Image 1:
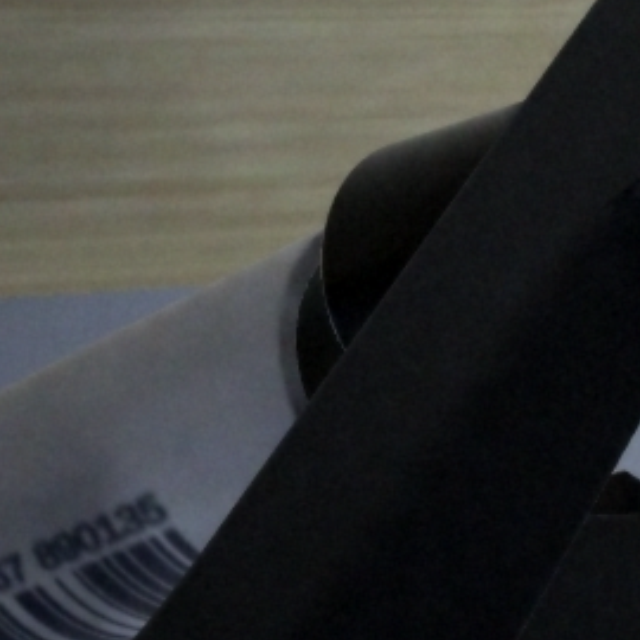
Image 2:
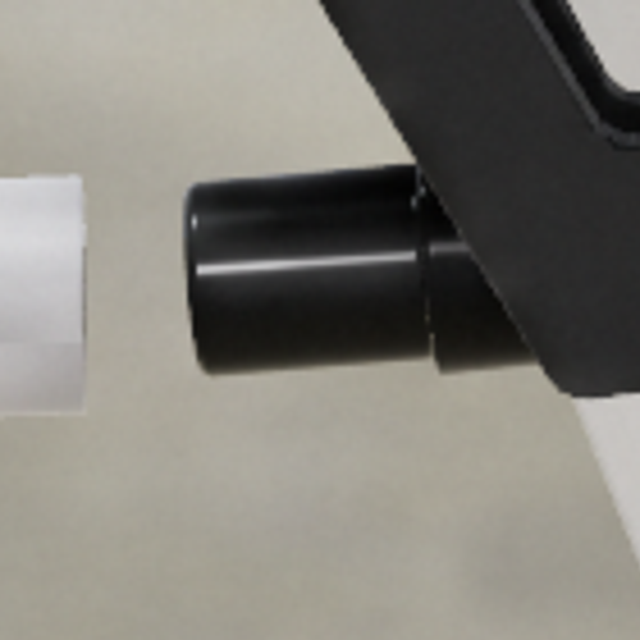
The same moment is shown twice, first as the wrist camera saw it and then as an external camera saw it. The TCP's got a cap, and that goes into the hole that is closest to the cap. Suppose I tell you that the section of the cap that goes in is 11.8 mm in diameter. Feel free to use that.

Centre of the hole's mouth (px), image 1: x=413, y=364
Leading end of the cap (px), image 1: x=423, y=282
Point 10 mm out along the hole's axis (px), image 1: x=558, y=298
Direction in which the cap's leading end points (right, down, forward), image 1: [-0.73, 0.23, 0.64]
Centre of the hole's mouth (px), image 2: x=84, y=295
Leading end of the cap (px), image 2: x=193, y=281
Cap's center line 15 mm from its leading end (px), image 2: x=444, y=259
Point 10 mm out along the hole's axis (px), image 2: x=253, y=291
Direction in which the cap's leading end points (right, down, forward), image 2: [-0.98, 0.07, 0.16]
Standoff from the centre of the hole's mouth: 6.5 mm
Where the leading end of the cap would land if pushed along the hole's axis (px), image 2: x=84, y=283
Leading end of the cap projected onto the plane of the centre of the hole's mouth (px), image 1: x=330, y=325

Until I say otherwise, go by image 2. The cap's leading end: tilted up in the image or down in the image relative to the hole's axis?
Down

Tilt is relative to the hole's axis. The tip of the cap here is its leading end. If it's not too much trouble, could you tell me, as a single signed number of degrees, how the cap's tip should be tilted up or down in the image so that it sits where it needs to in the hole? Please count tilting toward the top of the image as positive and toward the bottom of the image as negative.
+4°

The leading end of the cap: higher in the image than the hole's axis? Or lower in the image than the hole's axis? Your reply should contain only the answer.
Higher

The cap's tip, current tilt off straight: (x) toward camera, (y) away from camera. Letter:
y

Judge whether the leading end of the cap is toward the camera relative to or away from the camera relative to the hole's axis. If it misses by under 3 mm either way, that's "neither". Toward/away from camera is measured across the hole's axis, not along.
Away

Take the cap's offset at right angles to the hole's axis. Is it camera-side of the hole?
No.
